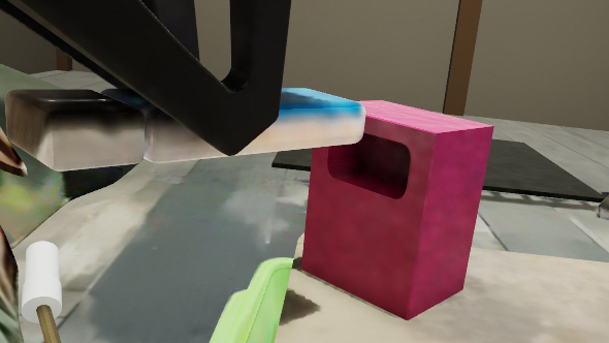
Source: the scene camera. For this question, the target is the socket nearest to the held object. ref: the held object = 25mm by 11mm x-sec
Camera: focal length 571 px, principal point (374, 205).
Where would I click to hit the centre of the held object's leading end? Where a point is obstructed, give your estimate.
(336, 114)
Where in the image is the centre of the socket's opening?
(366, 161)
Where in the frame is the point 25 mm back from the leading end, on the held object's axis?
(262, 118)
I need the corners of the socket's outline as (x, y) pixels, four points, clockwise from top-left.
(331, 123), (412, 146), (404, 202), (325, 175)
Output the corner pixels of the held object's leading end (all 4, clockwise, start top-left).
(308, 88), (370, 104), (365, 143), (305, 123)
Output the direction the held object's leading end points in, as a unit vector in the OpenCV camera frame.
[0.66, -0.15, 0.73]
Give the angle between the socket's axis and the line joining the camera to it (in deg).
39
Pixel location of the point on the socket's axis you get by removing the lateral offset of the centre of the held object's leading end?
(341, 166)
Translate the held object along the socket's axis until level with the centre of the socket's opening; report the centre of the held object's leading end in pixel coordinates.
(362, 113)
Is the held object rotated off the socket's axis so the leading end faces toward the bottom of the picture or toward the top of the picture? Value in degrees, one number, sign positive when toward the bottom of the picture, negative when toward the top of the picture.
1
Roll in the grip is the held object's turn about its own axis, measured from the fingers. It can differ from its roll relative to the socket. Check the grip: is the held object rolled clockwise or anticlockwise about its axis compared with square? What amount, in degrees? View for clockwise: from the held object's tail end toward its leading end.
8° anticlockwise
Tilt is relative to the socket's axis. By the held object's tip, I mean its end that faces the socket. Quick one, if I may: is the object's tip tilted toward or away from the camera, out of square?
Toward
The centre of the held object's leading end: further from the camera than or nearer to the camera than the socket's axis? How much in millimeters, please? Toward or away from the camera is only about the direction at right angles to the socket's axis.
0.4 mm nearer
